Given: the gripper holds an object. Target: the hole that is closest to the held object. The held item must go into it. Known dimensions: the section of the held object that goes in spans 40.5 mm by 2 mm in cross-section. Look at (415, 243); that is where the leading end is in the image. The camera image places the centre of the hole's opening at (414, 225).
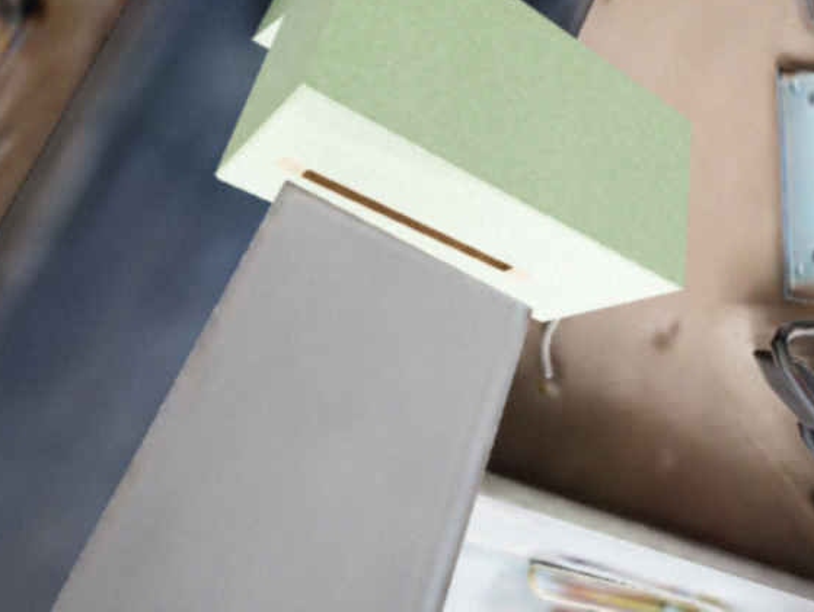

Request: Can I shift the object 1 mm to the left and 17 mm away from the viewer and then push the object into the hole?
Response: Not yet. Swing the object's rear end 7° to the right, pivoting on its leading end. Turn it 11° clockwise, as seen from its rear end. Then make that move, and push it straight in.
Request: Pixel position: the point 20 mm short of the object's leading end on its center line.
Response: (362, 376)
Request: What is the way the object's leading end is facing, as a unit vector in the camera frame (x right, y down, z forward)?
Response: [0.29, -0.83, 0.48]
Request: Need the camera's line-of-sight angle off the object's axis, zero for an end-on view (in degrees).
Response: 68
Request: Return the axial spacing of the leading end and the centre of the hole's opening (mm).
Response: 10
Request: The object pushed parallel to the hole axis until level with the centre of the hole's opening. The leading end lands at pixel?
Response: (431, 181)
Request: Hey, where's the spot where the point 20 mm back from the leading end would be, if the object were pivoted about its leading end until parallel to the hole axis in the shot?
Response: (379, 381)
